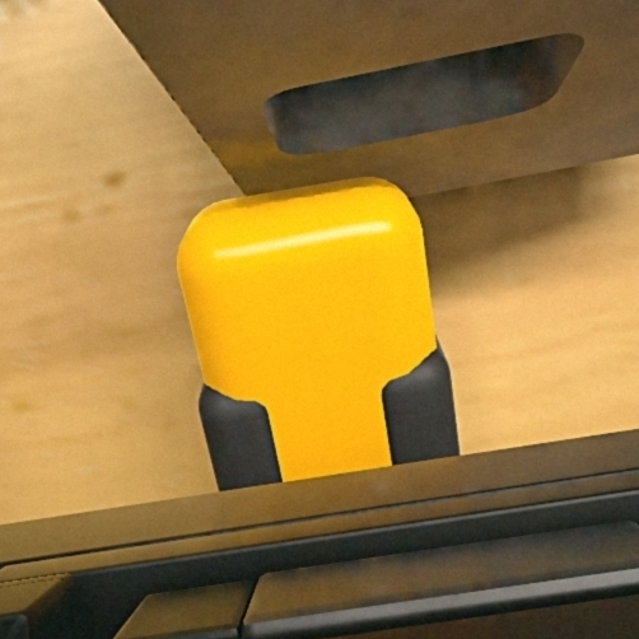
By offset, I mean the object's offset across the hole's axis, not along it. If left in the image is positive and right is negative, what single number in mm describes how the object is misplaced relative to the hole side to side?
+16 mm
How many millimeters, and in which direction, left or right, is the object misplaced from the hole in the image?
16 mm, left
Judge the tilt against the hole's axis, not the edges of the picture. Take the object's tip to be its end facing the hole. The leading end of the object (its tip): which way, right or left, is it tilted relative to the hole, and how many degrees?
Right, 2°
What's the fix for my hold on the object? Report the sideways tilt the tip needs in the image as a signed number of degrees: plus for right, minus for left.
-2°
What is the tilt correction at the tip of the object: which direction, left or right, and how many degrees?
Left, 2°
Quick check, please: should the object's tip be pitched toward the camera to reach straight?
No
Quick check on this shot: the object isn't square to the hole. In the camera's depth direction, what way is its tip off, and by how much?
Toward the camera, 31°
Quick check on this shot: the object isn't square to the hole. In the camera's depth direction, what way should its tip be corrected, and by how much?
Away from the camera, 31°
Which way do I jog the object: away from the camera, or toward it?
toward
